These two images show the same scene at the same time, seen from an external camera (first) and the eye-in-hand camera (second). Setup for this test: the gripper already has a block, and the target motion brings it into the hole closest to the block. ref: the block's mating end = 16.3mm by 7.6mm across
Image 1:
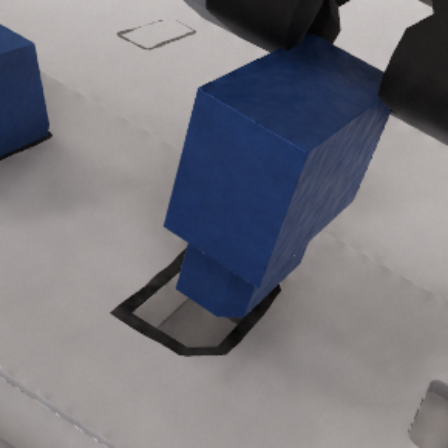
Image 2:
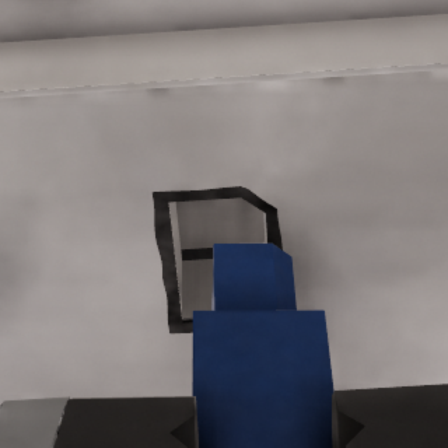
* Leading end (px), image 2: [250, 295]
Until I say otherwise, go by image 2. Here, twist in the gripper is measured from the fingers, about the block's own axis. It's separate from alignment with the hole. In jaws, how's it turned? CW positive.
+3°
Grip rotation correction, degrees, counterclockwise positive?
+3°
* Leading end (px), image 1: [246, 271]
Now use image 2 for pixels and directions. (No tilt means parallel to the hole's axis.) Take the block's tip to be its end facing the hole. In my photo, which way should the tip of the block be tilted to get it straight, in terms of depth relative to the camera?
Away from the camera
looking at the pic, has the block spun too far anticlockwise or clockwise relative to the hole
clockwise
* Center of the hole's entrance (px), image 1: [211, 293]
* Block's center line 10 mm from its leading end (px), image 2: [255, 390]
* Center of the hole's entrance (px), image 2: [221, 262]
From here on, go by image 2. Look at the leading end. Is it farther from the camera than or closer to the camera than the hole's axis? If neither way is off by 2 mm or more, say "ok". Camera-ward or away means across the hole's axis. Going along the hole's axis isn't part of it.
ok
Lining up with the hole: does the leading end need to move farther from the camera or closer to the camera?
Farther
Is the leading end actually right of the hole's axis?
Yes
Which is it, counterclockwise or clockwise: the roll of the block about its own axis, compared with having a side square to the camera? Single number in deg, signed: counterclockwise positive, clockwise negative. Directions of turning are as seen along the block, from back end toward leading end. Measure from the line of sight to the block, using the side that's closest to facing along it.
-4
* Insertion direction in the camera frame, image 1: [-0.35, 0.80, 0.50]
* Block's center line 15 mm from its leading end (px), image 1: [282, 166]
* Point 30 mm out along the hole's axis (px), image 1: [295, 66]
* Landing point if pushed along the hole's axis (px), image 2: [247, 256]
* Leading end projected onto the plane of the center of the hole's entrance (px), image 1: [233, 302]
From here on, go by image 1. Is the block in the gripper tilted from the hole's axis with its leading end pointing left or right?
Right
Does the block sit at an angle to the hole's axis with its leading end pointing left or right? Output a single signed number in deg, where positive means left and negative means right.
-2
